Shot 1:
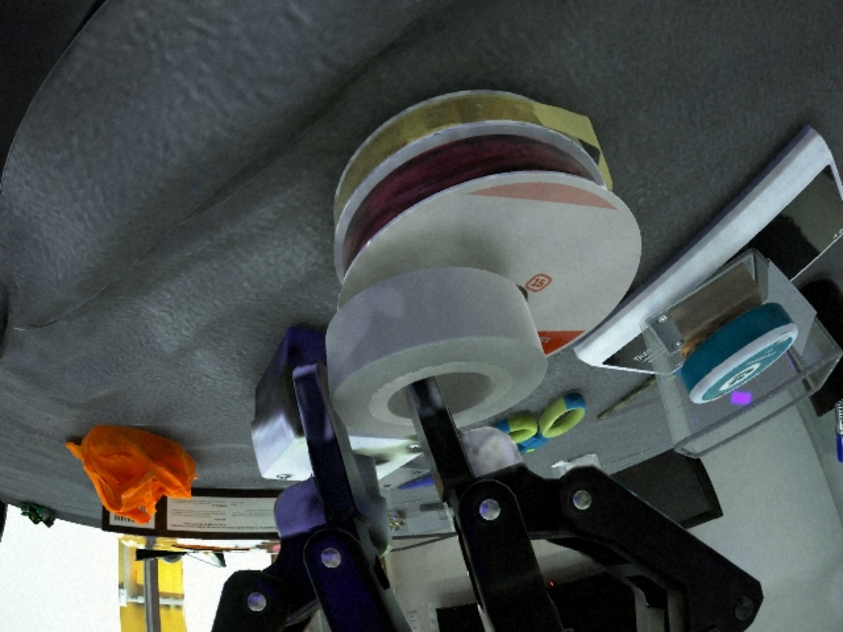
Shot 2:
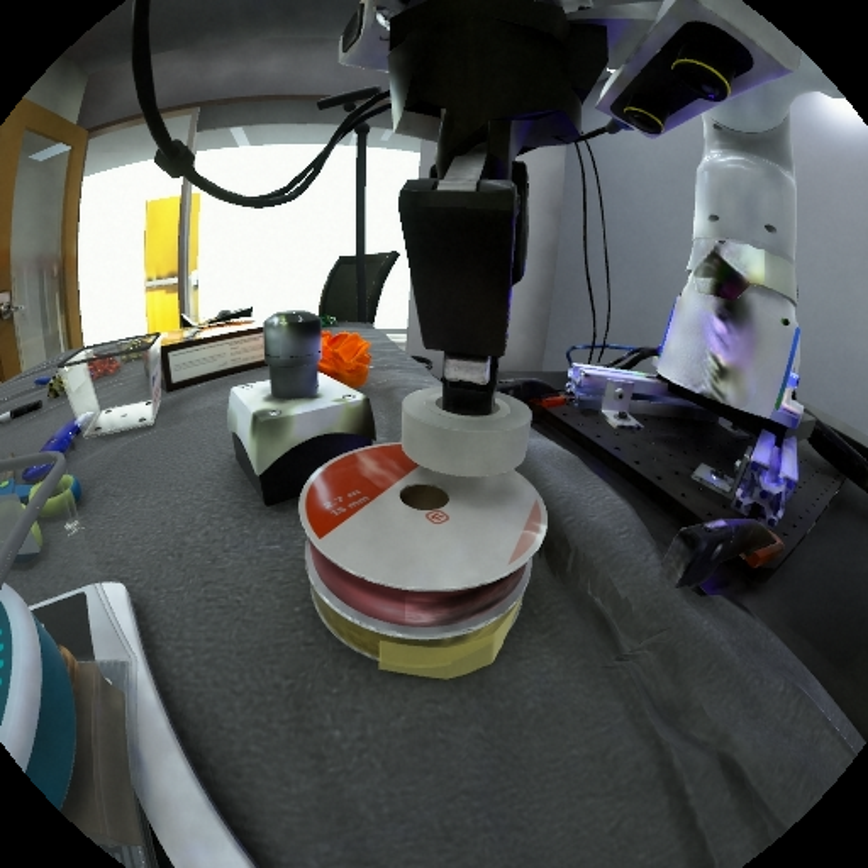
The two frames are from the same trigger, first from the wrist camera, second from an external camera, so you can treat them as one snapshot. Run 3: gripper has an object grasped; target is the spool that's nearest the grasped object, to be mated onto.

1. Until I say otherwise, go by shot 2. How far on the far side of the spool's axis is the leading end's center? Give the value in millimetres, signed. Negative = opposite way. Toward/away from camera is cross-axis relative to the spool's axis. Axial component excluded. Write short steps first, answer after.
Shot 2: leading end at x=463, y=445, spool at x=424, y=495
Shot 1: leading end at x=427, y=333, spool at x=498, y=305
Let g be the gap along the axis, d the offset away from shot 2's camera, and s the offset to the right in shot 2
s ≈ 14.2 mm
In shot 2 it looks 22.7 mm out along the axis: 0.83 g + 0.56 d - 0.03 s = 22.7
In shot 1 it looks -20.2 mm across the axis (right is positive): -0.99 d + 0.16 s = -20.2
Solving: g = 12.5 mm, d = 22.7 mm
So: 22.7

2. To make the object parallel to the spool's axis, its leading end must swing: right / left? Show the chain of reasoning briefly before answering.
Leading end at x=463, y=445
10 mm back along its center line: x=465, y=424
If it were straight, that would be at x=466, y=424
The difference has a component of 0.6 px left
At about 2.35 px/mm, that's 0.6 / 2.35 = 0.3 mm
Its tail end leans asin(0.3 / 10) = 2° that way, so its leading end points right
So: Left

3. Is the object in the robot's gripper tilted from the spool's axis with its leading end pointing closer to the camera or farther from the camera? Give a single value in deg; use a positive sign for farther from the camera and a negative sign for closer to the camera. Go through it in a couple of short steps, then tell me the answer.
If it were straight, the object would be seen about 64° from end-on
It's seen about 65° from end-on
Its tail end leans 65 - 64 = 1° farther from the camera, so its leading end points closer to the camera
So: -1
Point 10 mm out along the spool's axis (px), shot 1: x=507, y=331
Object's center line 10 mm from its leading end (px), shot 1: x=435, y=365
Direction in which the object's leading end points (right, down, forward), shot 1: [-0.17, -0.82, 0.55]
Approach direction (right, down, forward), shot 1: [-0.17, -0.80, 0.57]
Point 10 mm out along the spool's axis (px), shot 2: x=425, y=473
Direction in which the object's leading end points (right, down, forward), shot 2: [-0.05, 0.91, 0.41]
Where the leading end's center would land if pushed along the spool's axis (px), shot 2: x=460, y=470
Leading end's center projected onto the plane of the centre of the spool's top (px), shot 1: x=419, y=296
